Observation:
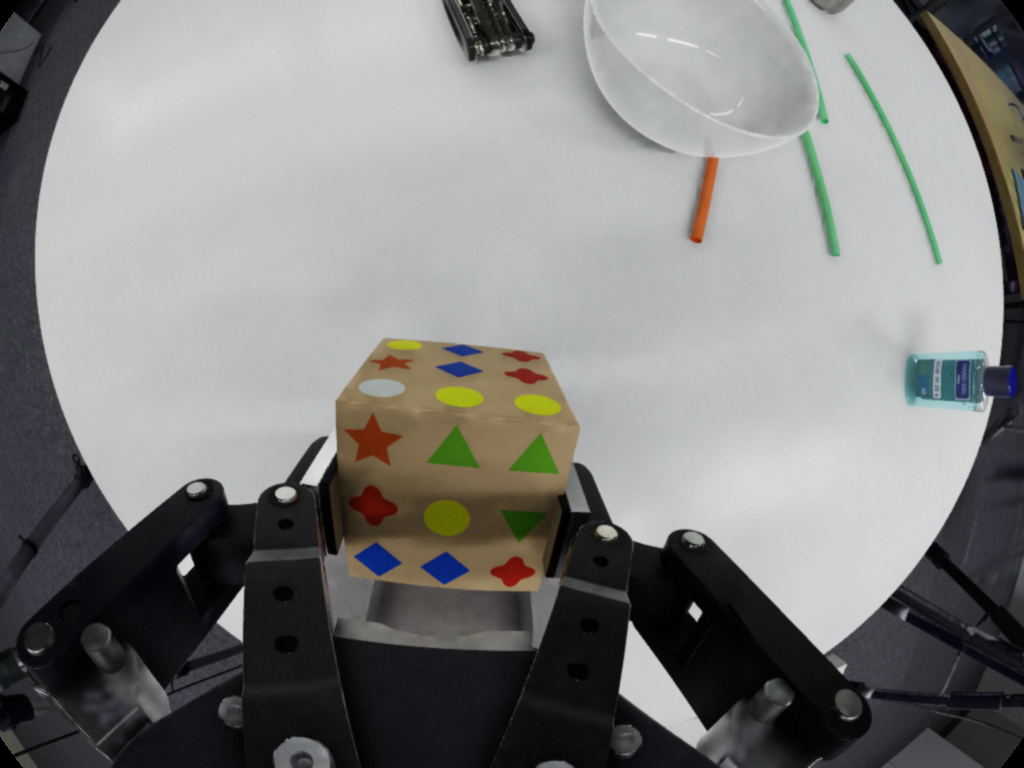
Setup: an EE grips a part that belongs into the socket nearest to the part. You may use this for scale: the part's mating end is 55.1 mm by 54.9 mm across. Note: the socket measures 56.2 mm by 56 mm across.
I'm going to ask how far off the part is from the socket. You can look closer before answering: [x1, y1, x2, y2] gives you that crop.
[170, 248, 690, 768]
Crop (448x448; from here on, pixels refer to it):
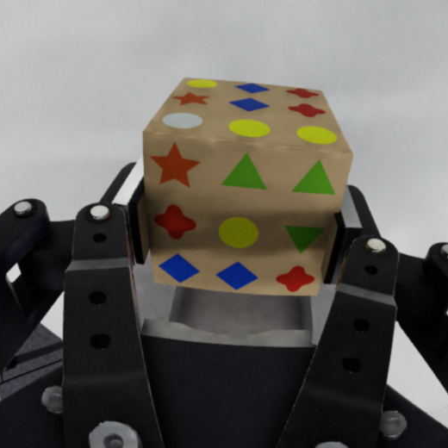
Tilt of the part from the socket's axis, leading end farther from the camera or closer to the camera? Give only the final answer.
closer
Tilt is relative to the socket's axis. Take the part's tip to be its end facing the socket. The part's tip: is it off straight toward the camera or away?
Toward, by 5°.
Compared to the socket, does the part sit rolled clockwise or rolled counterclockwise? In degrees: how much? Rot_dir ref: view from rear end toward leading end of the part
1° counterclockwise
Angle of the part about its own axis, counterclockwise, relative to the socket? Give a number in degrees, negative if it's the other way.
1
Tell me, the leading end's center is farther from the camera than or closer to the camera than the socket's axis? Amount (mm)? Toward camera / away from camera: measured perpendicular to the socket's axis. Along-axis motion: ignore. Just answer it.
0.3 mm closer
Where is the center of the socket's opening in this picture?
[243, 283]
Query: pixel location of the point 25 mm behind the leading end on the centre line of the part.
[243, 186]
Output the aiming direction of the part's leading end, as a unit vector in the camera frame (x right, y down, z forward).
[-0.11, 0.93, 0.35]
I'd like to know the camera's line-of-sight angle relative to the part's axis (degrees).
49
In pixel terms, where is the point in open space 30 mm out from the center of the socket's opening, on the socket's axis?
[247, 234]
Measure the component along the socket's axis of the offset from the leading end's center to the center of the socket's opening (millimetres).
25.7
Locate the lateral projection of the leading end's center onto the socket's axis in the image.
[246, 242]
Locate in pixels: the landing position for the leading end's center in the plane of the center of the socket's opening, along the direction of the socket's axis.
[238, 283]
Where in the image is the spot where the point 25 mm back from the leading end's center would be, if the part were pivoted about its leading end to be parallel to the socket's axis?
[244, 190]
